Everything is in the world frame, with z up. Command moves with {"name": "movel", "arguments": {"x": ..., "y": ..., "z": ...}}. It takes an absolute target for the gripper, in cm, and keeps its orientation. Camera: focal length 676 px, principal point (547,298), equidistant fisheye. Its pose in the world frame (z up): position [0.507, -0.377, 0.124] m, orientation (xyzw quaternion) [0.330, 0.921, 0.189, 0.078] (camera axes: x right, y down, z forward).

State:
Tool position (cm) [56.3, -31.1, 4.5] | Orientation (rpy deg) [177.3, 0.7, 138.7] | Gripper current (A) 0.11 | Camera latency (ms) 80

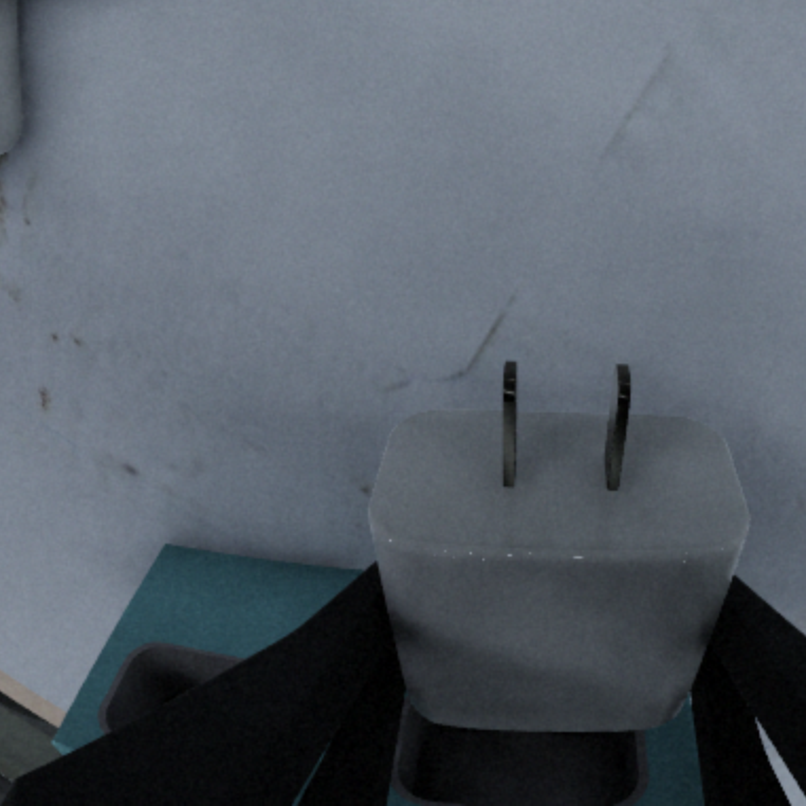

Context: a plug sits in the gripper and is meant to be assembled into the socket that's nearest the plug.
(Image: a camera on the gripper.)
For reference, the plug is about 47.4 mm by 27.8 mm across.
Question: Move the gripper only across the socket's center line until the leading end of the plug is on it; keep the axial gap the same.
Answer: {"name": "movel", "arguments": {"x": 56.7, "y": -31.5, "z": 4.5}}

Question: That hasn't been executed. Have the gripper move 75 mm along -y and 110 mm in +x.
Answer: {"name": "movel", "arguments": {"x": 67.3, "y": -38.6, "z": 4.5}}
